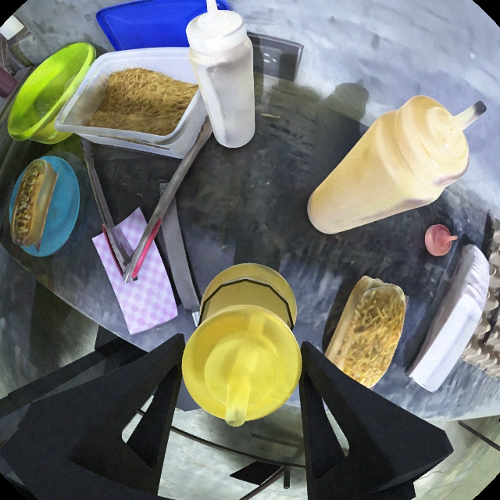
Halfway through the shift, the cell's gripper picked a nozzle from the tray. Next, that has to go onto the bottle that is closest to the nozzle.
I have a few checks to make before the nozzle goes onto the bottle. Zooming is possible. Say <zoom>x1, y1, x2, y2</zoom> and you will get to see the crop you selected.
<zoom>150, 230, 380, 460</zoom>
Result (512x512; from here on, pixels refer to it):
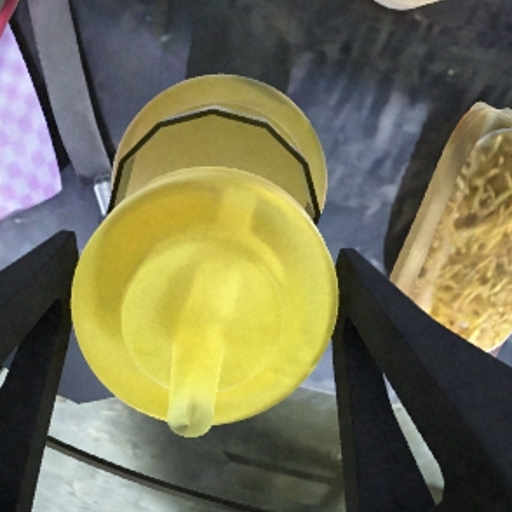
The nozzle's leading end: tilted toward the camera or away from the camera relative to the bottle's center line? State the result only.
Away
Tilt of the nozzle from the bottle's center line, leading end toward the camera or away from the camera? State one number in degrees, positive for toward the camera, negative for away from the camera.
-4
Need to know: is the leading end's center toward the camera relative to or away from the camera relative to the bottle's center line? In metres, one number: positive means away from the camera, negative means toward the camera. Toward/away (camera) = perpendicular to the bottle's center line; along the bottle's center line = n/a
0.0146
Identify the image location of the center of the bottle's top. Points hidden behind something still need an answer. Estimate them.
(213, 215)
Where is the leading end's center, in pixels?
(205, 288)
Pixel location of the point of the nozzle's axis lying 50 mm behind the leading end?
(192, 408)
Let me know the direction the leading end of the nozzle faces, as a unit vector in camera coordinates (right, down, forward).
[0.00, 0.13, 0.99]
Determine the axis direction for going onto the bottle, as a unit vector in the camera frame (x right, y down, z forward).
[0.03, 0.06, 1.00]
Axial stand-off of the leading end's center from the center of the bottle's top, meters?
0.0095 m
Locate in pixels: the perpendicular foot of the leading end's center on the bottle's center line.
(211, 227)
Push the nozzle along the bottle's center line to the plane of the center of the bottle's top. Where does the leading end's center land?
(208, 272)
